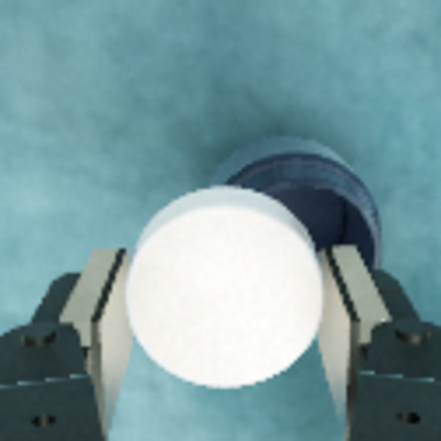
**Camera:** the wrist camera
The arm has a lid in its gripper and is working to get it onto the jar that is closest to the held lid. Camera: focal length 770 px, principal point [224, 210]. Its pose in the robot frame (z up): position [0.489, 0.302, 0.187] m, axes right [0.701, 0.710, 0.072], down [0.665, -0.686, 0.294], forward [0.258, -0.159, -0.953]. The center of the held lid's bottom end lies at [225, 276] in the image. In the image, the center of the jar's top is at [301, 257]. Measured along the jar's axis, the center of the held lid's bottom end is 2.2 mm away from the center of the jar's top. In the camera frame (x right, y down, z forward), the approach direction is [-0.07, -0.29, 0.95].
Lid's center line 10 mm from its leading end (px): [225, 296]
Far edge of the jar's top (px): [323, 329]
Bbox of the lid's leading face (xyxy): [131, 186, 318, 359]
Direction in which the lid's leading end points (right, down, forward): [0.00, -0.31, 0.95]
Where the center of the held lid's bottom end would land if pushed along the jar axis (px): [224, 272]
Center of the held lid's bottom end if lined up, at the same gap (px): [303, 261]
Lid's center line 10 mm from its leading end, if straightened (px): [228, 295]

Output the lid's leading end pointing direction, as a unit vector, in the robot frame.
[0.04, 0.07, -1.00]

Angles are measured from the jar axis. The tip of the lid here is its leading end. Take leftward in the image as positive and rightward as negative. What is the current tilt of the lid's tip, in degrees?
-4°

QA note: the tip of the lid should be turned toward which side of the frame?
Left

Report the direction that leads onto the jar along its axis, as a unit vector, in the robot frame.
[0.00, 0.00, -1.00]

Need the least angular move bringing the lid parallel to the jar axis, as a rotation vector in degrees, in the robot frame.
[-4, 2, 0]

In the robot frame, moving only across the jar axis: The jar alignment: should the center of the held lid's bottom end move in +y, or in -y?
+y
